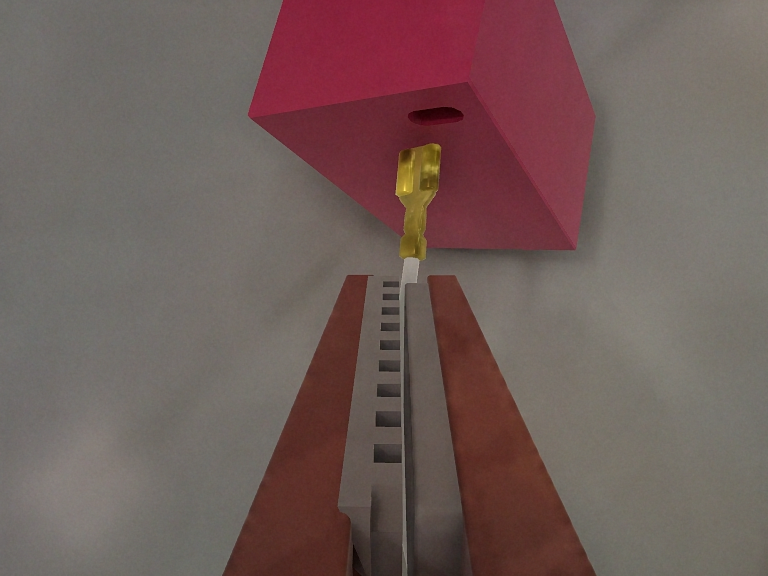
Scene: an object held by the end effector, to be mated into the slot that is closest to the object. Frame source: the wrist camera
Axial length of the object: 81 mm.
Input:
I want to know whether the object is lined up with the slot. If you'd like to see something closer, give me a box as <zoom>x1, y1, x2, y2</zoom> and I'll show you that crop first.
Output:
<zoom>330, 40, 580, 290</zoom>
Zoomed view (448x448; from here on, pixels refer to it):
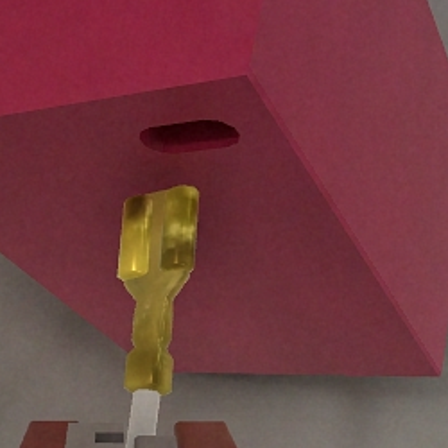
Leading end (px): [160, 190]
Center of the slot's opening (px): [188, 137]
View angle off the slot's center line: 59 degrees
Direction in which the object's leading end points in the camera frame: [0.05, -0.97, 0.24]
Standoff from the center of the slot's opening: 1.6 mm
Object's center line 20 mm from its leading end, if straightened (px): [112, 406]
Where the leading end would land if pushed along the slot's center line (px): [164, 174]
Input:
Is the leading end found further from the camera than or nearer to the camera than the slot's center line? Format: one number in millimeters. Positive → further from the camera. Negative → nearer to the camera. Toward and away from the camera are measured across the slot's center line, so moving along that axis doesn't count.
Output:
+6.7
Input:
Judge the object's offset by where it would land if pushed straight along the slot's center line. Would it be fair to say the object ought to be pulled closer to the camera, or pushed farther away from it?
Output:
pulled
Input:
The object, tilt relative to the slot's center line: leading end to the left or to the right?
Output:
Left
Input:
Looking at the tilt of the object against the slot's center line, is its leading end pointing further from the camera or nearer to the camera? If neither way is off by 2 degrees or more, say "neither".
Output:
neither
